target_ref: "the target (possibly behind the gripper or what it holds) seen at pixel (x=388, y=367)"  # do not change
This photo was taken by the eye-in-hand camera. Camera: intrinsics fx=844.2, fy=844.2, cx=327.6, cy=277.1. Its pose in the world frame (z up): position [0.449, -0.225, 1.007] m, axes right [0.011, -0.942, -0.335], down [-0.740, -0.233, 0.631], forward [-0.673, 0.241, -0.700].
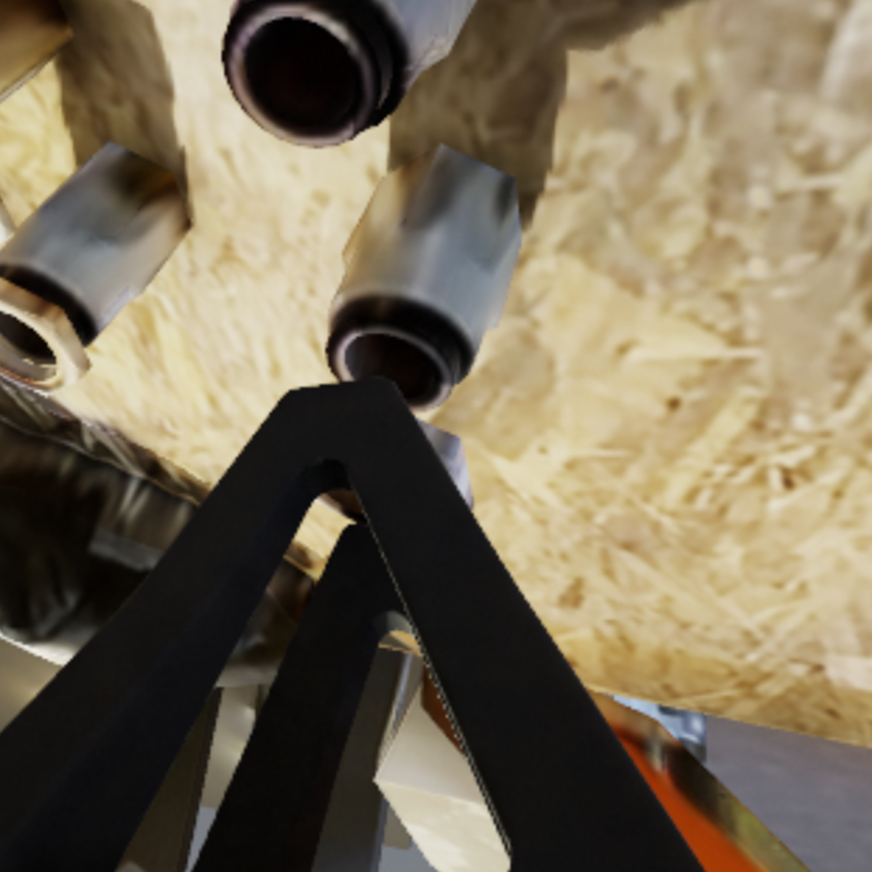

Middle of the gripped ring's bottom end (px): x=379, y=458
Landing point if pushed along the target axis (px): x=413, y=366
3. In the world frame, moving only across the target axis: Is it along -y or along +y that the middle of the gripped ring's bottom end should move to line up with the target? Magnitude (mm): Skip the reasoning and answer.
4.0 mm +y
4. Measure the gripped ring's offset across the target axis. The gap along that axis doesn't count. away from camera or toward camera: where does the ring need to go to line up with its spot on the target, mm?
away from camera, 2.5 mm
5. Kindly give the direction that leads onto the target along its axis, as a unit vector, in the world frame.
[0.00, 0.00, -1.00]
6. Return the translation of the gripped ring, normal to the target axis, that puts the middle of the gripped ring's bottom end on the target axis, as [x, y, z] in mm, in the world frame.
[-1.8, 4.0, 0.0]
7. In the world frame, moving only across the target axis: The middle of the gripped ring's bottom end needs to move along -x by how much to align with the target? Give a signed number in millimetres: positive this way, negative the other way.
1.8
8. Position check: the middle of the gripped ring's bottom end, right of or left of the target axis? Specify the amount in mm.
3.6 mm right
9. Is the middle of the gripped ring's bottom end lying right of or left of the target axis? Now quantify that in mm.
3.6 mm right
